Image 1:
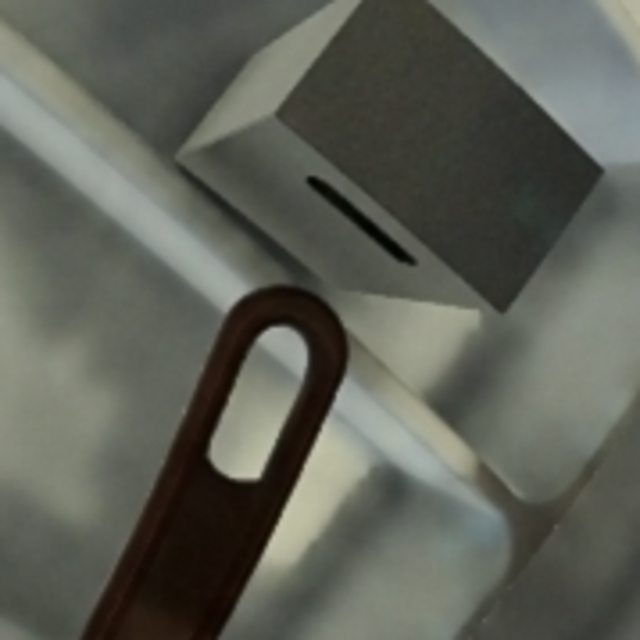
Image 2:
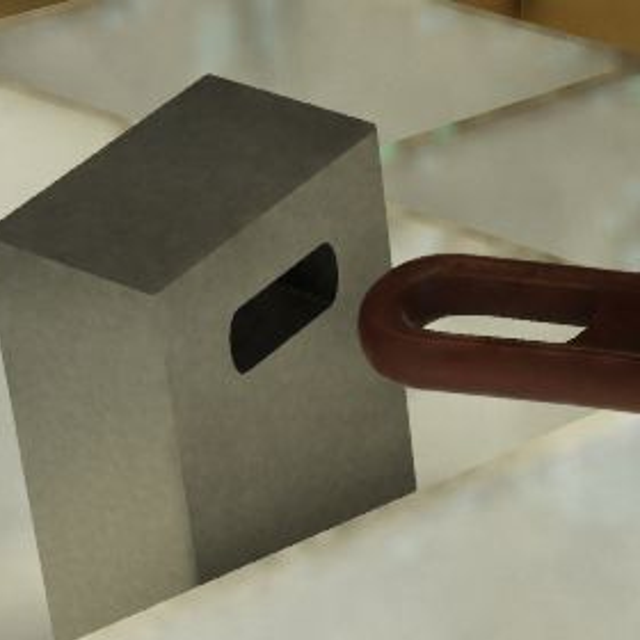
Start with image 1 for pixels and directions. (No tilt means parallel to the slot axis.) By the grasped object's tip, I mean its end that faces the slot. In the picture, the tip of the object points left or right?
left
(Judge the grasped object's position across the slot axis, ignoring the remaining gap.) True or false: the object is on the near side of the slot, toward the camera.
True
